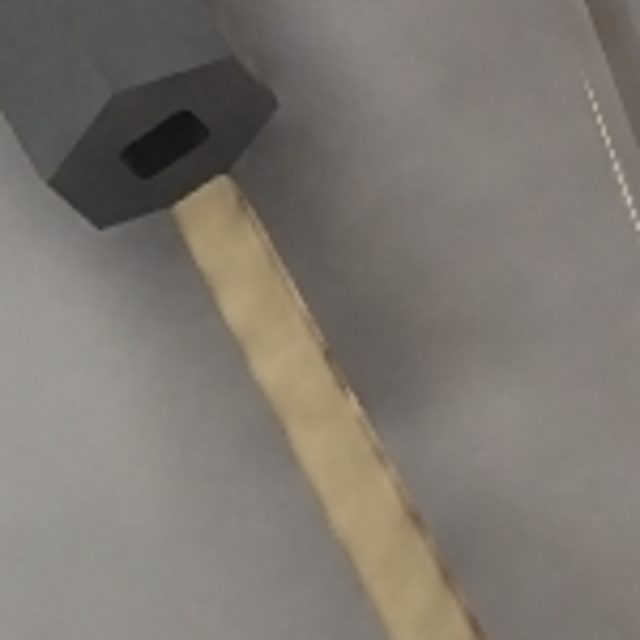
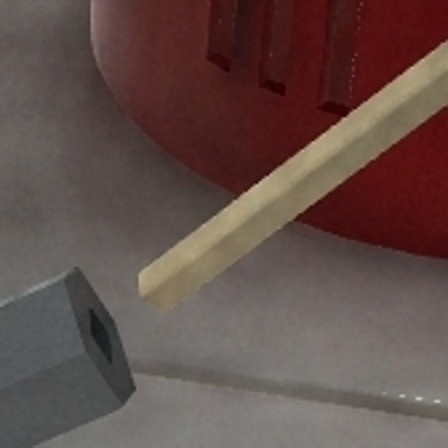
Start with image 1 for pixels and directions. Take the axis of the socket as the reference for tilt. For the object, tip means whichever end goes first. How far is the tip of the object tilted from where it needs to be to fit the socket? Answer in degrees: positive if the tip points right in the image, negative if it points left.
+2.3°
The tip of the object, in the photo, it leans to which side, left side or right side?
right
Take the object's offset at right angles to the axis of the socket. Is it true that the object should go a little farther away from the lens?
Yes
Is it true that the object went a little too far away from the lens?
No
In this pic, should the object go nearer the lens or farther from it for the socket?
Farther
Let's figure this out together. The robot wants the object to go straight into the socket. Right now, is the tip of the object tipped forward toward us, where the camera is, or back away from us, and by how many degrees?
Back away from us, 15.0 degrees.
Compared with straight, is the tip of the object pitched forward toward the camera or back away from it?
The tip is pitched back away from the camera.
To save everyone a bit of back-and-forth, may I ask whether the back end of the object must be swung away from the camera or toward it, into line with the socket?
Away
